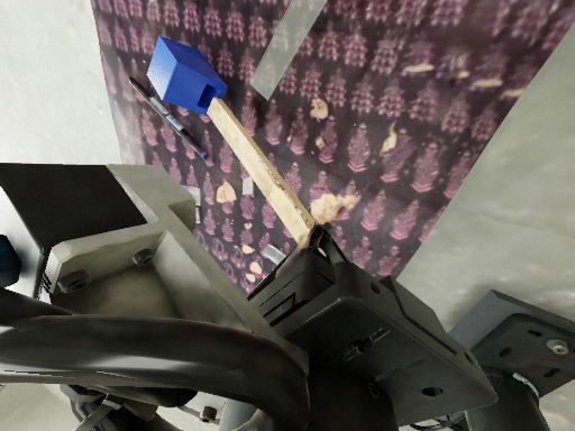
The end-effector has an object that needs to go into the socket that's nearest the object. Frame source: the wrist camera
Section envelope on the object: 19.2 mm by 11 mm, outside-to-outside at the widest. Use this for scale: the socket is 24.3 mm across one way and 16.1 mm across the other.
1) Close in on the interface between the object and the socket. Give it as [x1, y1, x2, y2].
[150, 60, 270, 180]
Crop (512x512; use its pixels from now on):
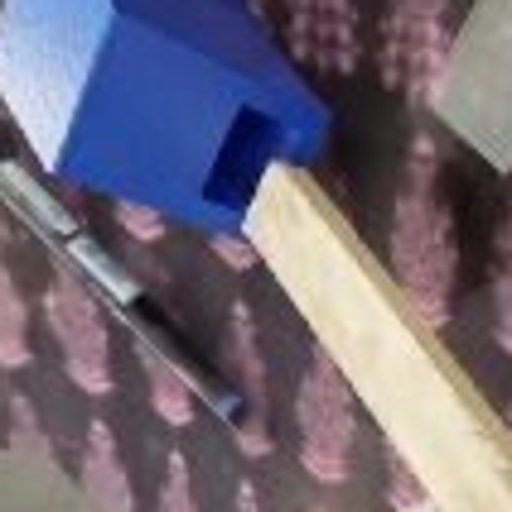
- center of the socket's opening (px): [249, 164]
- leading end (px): [274, 200]
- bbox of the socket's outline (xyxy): [198, 103, 300, 219]
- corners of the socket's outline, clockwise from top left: [241, 103], [300, 132], [256, 219], [198, 196]
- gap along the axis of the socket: 2.9 mm
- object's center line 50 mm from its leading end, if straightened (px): [369, 330]
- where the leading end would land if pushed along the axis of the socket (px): [269, 193]

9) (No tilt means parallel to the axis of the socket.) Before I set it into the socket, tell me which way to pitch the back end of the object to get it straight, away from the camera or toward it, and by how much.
Away from the camera by 2°

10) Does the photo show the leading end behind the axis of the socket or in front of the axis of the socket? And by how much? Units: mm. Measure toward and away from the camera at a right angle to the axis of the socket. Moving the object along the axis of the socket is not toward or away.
behind, 9.4 mm

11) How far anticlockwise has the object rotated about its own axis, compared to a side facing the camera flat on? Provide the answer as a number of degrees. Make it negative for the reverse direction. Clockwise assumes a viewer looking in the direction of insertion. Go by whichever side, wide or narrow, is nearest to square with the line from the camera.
32

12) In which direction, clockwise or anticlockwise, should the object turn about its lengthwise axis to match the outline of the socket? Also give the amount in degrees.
clockwise, 3 degrees
